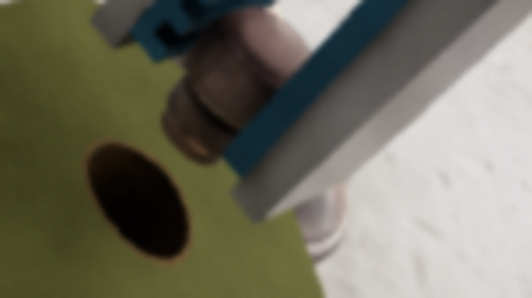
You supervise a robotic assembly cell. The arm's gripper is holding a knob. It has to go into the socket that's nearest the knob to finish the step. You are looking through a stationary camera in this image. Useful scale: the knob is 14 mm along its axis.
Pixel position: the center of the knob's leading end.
(191, 136)

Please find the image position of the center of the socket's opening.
(140, 198)

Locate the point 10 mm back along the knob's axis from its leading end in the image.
(250, 70)

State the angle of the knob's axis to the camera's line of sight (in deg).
56

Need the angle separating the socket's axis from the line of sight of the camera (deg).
56

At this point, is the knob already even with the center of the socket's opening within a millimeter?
no

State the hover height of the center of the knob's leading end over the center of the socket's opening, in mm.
8

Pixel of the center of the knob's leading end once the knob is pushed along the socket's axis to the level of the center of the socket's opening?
(137, 181)

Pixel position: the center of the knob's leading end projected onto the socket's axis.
(195, 152)

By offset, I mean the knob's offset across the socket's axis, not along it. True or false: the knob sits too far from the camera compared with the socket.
True

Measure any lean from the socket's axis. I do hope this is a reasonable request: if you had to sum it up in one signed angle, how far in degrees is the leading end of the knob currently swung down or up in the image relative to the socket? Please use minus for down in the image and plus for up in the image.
-6°

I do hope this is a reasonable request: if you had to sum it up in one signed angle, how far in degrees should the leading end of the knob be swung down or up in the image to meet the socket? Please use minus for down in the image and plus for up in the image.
+6°

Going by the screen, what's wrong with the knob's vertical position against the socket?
It's high

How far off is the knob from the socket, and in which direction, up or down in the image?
1 mm up
